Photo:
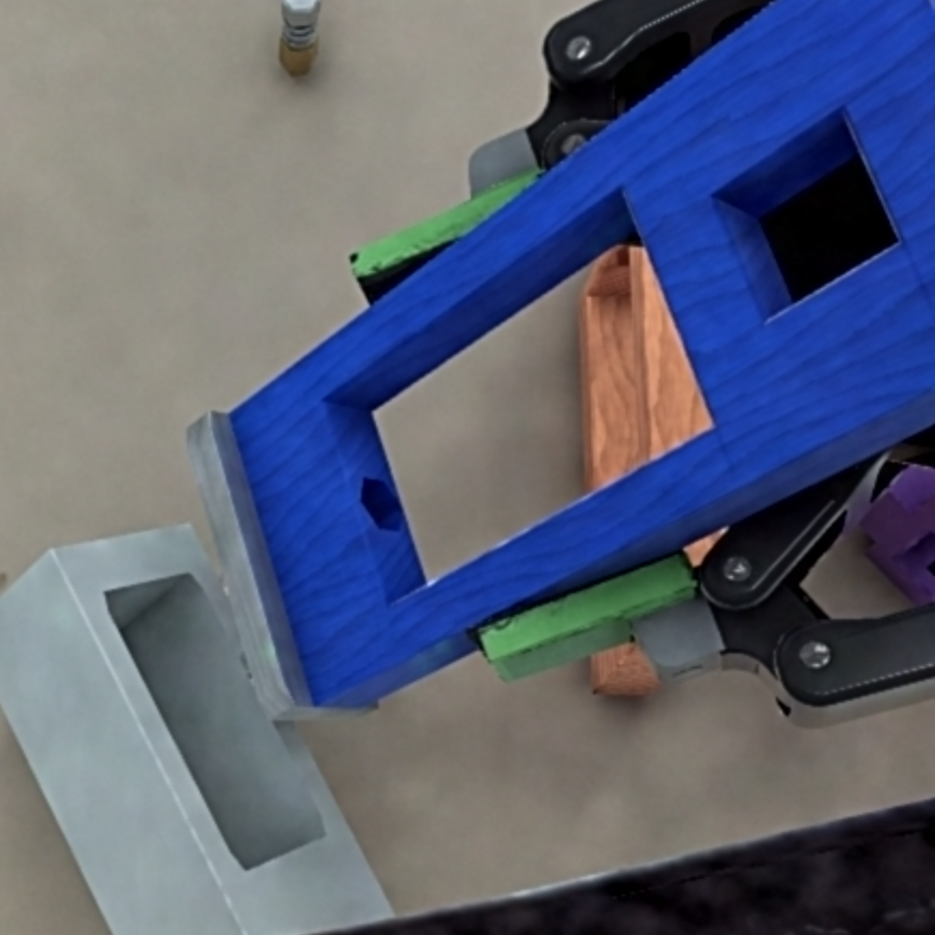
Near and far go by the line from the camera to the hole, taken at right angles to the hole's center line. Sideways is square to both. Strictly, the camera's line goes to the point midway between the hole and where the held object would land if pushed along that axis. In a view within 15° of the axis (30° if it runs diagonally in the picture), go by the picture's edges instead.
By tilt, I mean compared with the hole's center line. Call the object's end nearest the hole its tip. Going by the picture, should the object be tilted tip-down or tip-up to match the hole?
tip-down
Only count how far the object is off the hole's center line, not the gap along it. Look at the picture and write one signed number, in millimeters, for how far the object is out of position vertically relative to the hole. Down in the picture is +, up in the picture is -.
-18.2 mm
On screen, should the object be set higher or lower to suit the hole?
lower
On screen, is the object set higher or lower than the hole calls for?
higher
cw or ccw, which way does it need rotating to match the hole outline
ccw
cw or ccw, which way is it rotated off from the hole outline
cw
